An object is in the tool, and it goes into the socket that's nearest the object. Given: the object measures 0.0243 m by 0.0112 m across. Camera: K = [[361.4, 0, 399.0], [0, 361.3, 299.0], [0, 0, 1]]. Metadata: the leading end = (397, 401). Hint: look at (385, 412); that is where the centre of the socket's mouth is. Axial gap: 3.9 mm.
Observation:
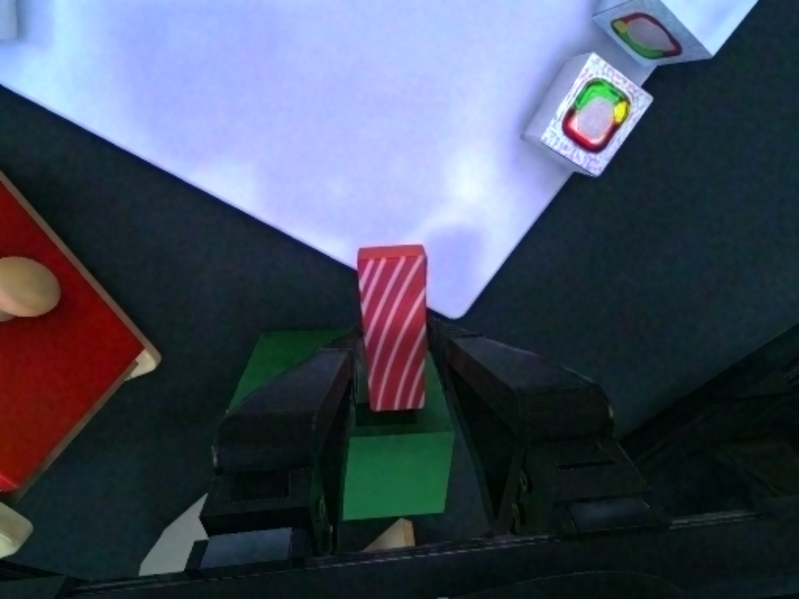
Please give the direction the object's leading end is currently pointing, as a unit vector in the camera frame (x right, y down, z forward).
[0.03, 0.86, 0.51]
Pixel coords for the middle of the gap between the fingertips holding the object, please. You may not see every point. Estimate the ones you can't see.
(393, 329)
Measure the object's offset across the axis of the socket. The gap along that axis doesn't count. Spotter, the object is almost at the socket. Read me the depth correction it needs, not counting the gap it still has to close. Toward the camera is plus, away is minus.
+3.5 mm
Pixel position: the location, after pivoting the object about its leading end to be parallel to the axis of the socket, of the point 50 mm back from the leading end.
(400, 306)
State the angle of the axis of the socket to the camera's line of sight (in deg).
45°
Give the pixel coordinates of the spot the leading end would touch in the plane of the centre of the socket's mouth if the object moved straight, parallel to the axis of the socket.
(396, 407)
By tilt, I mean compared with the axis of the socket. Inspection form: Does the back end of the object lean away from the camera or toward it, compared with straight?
The back end leans 3° toward the camera.
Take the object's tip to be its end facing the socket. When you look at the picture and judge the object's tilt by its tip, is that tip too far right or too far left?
The tip is too far right.
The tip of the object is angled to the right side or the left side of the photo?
It is angled to the right side.
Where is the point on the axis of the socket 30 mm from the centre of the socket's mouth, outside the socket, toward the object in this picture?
(386, 359)
